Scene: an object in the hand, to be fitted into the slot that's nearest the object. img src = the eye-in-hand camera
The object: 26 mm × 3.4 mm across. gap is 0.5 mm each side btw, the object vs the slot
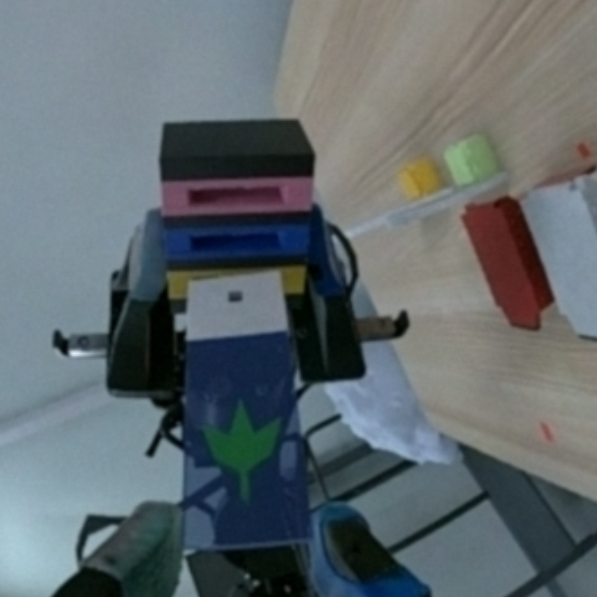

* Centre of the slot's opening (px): (237, 241)
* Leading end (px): (234, 279)
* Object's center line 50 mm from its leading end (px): (242, 435)
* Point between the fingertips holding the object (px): (249, 488)
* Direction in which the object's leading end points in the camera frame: [-0.02, -0.61, 0.79]
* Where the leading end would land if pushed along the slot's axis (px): (231, 249)
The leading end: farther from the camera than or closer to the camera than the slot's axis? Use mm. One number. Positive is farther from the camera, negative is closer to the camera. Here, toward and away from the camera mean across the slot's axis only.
2.6
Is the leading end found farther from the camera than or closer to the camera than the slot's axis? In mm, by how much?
Farther, 2.6 mm
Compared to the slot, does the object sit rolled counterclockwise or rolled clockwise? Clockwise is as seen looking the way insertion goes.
Counterclockwise
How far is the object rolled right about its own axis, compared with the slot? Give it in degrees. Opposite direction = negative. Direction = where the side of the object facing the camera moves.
-8
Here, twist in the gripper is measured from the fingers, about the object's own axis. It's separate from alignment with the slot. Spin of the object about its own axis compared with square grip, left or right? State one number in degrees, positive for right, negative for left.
-6
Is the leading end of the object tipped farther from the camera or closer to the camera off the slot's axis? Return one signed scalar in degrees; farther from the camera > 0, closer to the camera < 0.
-5
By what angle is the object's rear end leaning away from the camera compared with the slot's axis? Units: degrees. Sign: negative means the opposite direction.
5
